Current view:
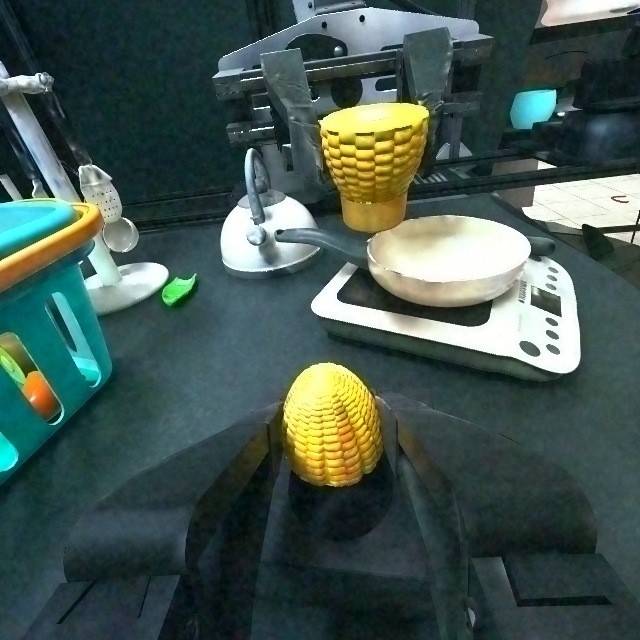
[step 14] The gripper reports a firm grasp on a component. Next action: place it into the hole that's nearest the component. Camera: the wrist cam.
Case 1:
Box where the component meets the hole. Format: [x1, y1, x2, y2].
[110, 320, 430, 640]
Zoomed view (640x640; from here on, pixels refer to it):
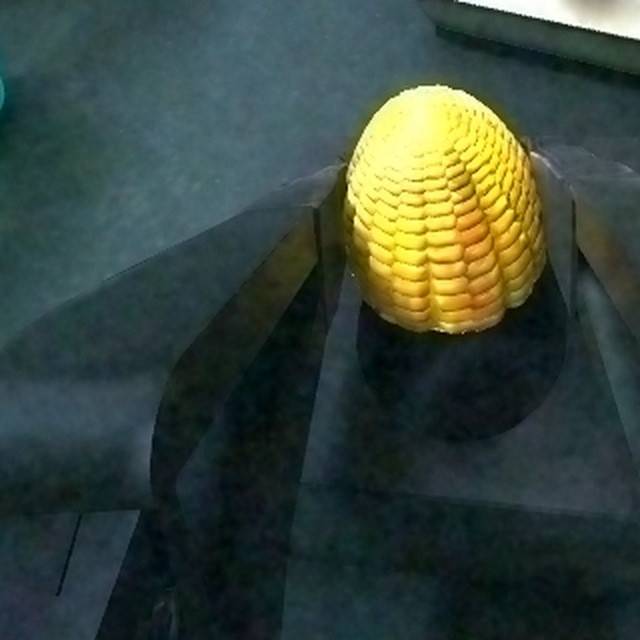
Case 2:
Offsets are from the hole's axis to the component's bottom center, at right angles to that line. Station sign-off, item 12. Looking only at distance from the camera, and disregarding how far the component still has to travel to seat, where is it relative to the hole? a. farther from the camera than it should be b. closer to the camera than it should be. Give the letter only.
a
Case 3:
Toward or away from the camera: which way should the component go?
Toward the camera
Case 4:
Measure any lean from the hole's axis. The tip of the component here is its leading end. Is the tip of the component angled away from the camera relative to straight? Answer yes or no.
yes
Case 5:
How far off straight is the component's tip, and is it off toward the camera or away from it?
1.5°, away from the camera
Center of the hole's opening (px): [459, 323]
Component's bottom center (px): [446, 238]
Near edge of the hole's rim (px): [478, 440]
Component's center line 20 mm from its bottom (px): [436, 175]
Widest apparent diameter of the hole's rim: 211 px
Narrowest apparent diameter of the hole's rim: 208 px
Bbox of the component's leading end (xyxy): [348, 159, 546, 336]
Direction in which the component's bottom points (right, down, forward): [0.12, 0.79, 0.61]
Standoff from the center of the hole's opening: 15.8 mm
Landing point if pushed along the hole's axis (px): [453, 282]
